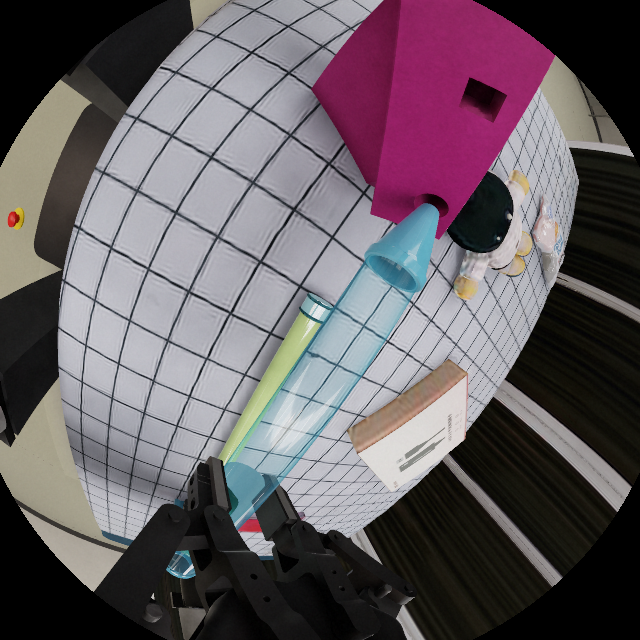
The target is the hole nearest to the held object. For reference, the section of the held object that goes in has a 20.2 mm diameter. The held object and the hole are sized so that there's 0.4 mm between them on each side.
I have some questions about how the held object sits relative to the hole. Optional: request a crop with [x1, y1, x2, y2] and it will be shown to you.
[300, 140, 500, 340]
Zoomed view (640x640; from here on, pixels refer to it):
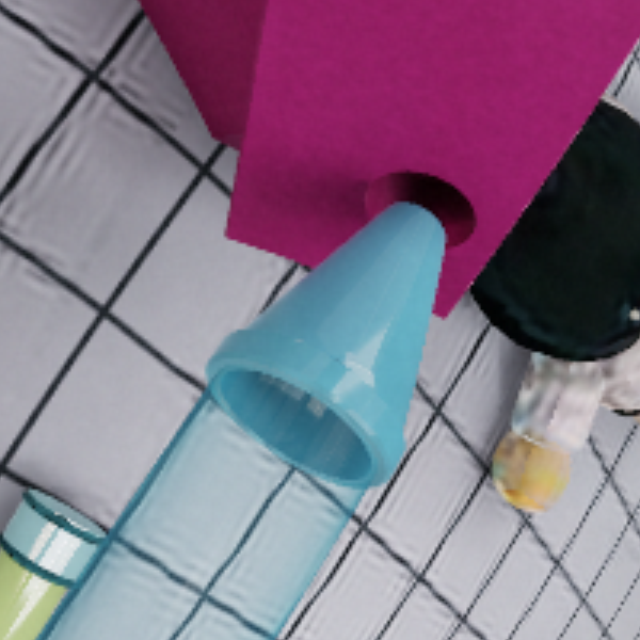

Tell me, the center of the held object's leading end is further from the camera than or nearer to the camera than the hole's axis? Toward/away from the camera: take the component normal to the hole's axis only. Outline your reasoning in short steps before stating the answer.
Leading end at (417, 223), hole at (419, 212)
Gap along the axis ≈ 6.3 mm
Pushed straight in, it lands at (422, 198)
Its miss has a component of 13.8 px nearer to the camera
Scale that way ≈ 3.59 px/mm
Offset = 13.8 / 3.59 = 3.8 mm
So: Nearer

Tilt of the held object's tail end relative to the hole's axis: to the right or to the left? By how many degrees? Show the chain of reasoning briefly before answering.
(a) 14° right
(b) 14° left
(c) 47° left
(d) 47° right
Leading end at (417, 223)
50 mm back along its center line: (281, 447)
If it were straight, that would be at (354, 477)
The difference has a component of 78.7 px to the left
At about 6.68 px/mm, that's 78.7 / 6.68 = 11.8 mm
Its tail end leans asin(11.8 / 50) = 14° that way, so its leading end points to the right
So: b

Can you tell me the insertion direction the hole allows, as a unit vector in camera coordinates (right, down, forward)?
[0.36, -0.92, 0.14]

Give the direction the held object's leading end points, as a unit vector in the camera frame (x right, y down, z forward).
[0.56, -0.82, 0.06]

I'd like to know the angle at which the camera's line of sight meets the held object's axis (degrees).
51°
